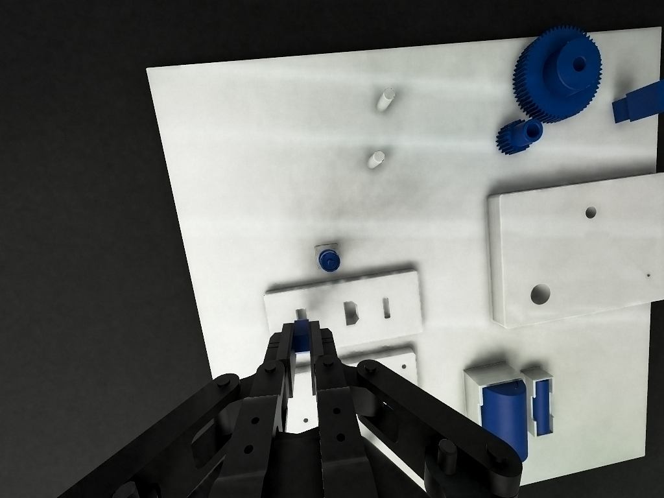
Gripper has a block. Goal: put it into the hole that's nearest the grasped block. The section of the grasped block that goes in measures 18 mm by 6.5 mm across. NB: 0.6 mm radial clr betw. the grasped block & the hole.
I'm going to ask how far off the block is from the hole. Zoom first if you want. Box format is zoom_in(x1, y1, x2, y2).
zoom_in(250, 290, 350, 390)
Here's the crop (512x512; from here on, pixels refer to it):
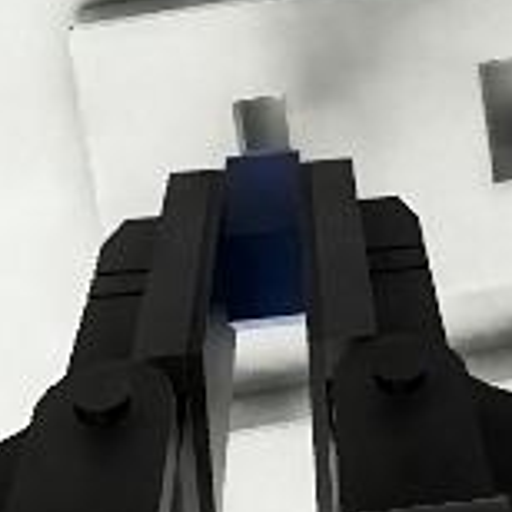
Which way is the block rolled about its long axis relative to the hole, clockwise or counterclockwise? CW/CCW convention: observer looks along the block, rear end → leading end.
Clockwise
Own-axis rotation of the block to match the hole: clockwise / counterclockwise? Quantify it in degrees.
Counterclockwise, 4°
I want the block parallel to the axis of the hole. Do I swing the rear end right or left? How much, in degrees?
Right, 1°
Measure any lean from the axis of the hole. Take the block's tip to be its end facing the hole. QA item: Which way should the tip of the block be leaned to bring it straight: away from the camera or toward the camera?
The tip should be leaned 12° toward the camera.
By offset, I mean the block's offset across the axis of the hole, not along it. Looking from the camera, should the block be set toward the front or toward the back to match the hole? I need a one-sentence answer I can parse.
It should be set toward the front.
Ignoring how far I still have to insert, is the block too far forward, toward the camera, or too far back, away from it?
It's too far back.
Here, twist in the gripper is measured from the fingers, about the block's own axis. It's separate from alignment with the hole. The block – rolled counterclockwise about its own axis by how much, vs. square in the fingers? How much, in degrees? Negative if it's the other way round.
1
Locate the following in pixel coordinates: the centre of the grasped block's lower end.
[270, 218]
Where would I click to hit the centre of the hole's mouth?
[267, 162]
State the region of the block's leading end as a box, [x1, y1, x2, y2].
[241, 147, 298, 289]
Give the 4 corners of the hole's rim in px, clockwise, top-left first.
[231, 102], [283, 93], [303, 220], [251, 229]
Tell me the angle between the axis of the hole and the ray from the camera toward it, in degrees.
23°
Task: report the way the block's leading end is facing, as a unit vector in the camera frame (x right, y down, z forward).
[-0.09, 0.09, 0.99]
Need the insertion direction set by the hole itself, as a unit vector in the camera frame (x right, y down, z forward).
[-0.10, -0.12, 0.99]
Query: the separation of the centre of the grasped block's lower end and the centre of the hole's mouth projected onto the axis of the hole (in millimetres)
13.9 mm
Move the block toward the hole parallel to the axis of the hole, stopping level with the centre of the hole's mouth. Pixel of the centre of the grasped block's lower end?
[272, 174]
